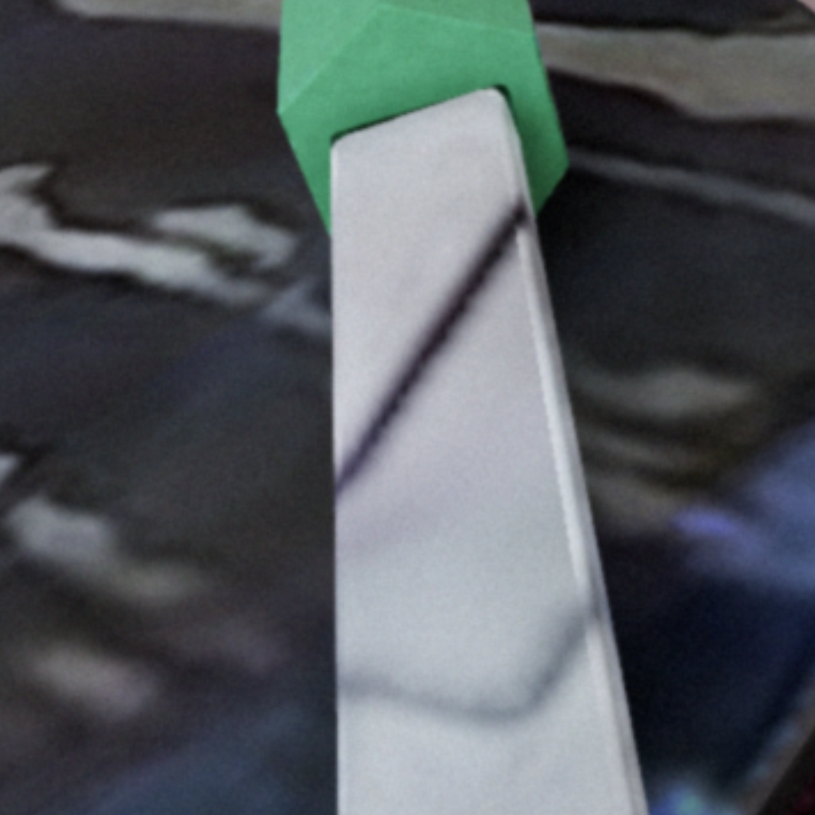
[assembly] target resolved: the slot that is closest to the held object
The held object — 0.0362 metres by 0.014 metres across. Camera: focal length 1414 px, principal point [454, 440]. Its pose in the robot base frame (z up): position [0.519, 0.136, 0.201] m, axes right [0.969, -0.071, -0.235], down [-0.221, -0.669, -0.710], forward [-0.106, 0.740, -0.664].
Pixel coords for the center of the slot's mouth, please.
[427, 140]
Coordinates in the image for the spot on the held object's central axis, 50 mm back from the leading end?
[439, 289]
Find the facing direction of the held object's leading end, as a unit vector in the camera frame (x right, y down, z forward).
[-0.07, -0.69, 0.72]
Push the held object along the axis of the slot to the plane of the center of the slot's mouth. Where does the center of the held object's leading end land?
[423, 129]
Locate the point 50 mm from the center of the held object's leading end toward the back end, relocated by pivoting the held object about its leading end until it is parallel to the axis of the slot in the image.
[439, 283]
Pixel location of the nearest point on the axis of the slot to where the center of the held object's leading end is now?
[427, 147]
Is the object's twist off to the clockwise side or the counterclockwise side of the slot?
counterclockwise
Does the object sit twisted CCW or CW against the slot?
It sits twisted 2° CCW.
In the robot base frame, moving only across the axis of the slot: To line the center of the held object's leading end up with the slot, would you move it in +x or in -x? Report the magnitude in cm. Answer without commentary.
+x, 0.01 cm
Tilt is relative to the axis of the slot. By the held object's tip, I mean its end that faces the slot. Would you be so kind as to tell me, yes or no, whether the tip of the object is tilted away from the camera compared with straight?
No
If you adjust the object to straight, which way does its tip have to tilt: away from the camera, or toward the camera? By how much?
Away from the camera, 2 degrees
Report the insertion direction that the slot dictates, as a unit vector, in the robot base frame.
[0.00, 1.00, 0.00]
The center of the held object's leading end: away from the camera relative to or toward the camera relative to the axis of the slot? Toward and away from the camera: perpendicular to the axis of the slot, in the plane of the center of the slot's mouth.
Toward
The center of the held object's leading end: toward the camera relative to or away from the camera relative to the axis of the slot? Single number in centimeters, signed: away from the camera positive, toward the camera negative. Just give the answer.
-0.27
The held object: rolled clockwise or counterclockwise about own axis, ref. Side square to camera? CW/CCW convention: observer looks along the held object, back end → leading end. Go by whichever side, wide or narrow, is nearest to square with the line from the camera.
Counterclockwise
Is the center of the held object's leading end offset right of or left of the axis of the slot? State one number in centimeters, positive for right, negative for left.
-0.06
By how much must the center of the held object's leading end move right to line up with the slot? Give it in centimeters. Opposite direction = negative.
0.06
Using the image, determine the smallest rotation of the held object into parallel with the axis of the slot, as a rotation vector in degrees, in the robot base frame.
[-2, 0, 1]
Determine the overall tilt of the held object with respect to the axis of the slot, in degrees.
2°
